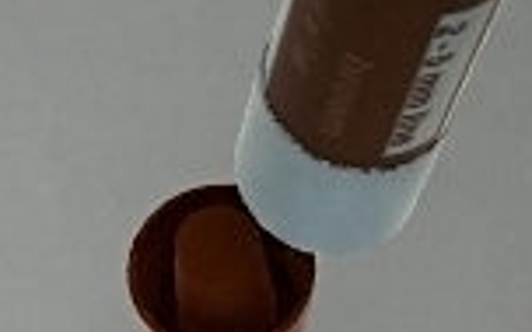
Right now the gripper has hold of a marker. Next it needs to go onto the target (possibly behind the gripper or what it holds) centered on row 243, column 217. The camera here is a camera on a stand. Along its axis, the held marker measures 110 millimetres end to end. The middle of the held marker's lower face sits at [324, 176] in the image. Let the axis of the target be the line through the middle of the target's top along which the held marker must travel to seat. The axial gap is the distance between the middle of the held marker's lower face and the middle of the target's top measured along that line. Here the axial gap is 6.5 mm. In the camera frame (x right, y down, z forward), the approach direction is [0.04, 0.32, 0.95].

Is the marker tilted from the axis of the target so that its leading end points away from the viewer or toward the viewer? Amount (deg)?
toward, 1°

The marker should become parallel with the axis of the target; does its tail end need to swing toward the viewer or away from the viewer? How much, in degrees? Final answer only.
toward, 1°

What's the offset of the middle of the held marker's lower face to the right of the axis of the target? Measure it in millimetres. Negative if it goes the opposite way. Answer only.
10.8

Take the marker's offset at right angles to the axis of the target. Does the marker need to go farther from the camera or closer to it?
Closer to the camera, by 2.9 mm.

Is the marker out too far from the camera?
Yes
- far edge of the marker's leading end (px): [316, 94]
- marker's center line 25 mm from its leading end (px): [379, 32]
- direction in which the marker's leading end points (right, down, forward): [-0.16, 0.34, 0.93]
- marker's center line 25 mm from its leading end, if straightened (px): [320, 37]
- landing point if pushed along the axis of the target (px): [325, 207]
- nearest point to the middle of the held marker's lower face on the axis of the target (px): [213, 213]
